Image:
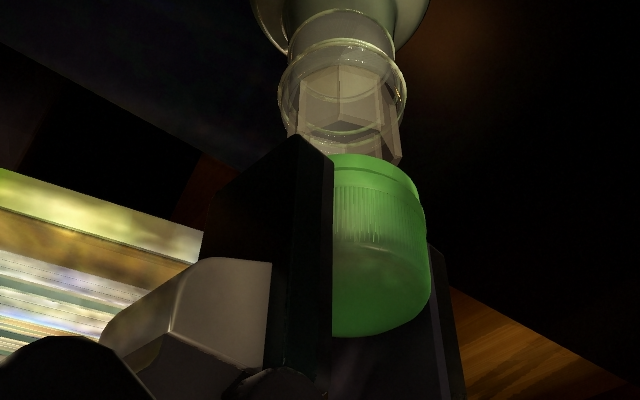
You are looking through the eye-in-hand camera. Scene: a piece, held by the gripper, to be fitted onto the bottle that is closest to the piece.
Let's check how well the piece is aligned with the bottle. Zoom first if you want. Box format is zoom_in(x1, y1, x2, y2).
zoom_in(200, 80, 470, 350)
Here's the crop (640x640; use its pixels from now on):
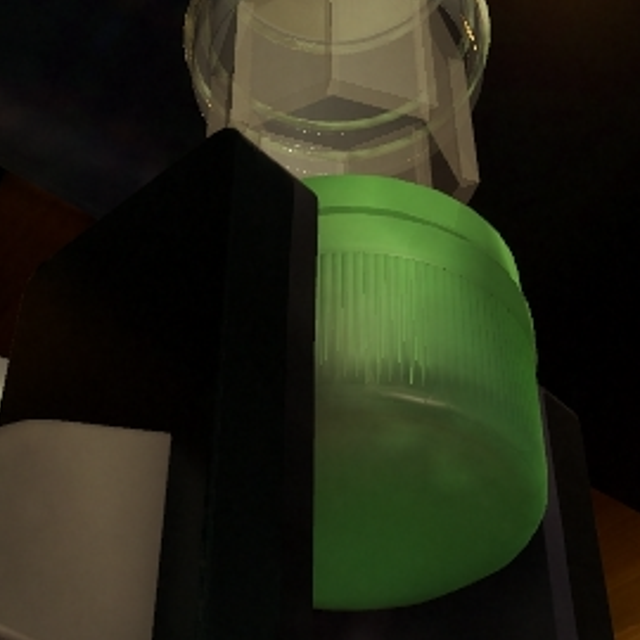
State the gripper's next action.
Shift the piece 3.1 mm nearer to the camera. Then slide it straight on.
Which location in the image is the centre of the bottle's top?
(339, 189)
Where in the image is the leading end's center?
(345, 299)
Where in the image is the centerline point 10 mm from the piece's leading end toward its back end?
(347, 409)
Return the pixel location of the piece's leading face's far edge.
(348, 405)
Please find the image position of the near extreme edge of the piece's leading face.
(342, 171)
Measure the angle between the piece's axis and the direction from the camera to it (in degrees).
48°
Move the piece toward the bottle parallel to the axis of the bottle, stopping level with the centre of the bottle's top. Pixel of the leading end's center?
(343, 219)
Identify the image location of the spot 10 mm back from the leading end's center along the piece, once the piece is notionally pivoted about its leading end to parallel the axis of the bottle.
(348, 407)
